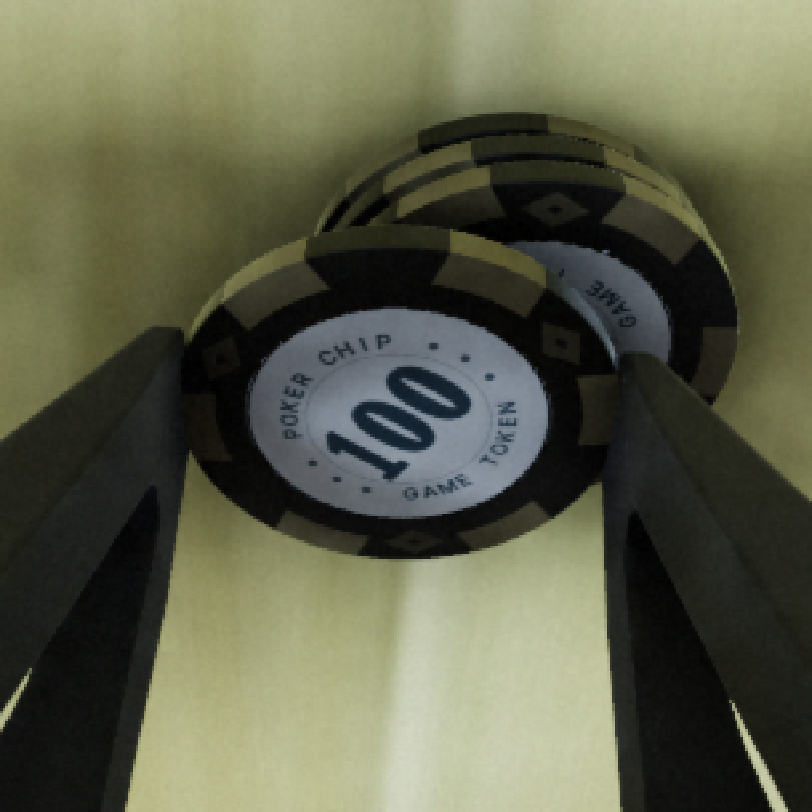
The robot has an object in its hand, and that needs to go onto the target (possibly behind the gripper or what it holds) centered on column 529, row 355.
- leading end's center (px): (399, 398)
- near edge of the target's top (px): (532, 177)
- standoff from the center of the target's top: 4.9 mm
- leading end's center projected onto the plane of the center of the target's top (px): (400, 364)
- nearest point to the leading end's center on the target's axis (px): (532, 389)

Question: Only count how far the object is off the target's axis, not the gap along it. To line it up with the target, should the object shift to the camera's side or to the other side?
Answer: the camera's side

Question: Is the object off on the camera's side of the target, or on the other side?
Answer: the other side

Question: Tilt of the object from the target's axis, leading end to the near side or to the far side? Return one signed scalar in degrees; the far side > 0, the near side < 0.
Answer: 0

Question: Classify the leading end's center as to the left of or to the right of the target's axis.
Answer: left

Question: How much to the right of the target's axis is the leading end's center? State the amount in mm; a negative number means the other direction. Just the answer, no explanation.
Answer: -12.2

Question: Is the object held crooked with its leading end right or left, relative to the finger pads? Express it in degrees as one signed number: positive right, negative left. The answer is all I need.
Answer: 0

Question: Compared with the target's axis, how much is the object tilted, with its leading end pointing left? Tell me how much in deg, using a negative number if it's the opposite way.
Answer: 0
